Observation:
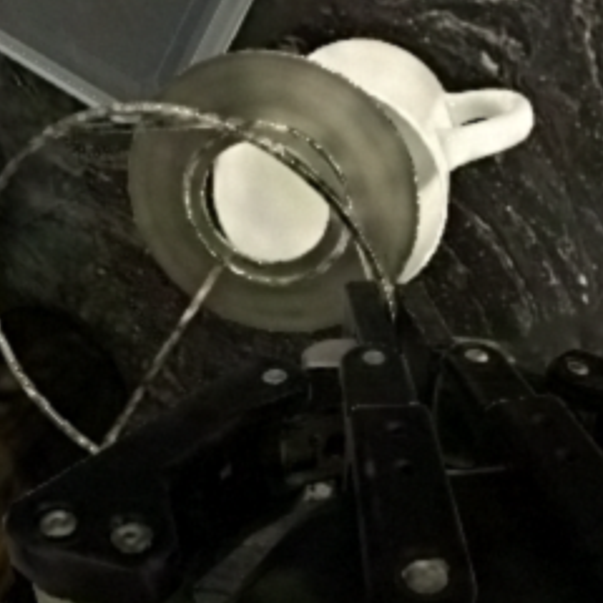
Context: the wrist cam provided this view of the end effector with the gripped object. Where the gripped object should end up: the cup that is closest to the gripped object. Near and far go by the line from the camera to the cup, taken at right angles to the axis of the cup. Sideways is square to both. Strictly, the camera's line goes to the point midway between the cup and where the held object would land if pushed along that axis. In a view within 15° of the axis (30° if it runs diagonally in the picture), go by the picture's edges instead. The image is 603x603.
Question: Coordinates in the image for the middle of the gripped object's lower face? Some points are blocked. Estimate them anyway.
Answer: [266, 201]
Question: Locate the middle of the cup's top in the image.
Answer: [325, 199]
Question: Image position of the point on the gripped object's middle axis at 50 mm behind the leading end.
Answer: [211, 274]
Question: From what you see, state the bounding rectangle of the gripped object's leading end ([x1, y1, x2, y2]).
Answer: [128, 49, 420, 331]
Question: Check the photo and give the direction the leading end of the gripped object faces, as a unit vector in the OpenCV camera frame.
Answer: [0.30, -0.43, 0.85]
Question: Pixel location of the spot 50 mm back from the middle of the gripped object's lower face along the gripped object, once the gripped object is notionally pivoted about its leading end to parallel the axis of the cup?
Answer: [214, 275]
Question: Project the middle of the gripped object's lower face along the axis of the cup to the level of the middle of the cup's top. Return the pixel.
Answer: [269, 197]
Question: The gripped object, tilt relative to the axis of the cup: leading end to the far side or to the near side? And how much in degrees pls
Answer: 0 degrees
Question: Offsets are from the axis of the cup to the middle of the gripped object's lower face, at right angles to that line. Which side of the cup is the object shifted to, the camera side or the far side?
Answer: The far side, 10.0 mm.
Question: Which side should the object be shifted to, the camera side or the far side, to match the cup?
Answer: The camera side, 10.0 mm.
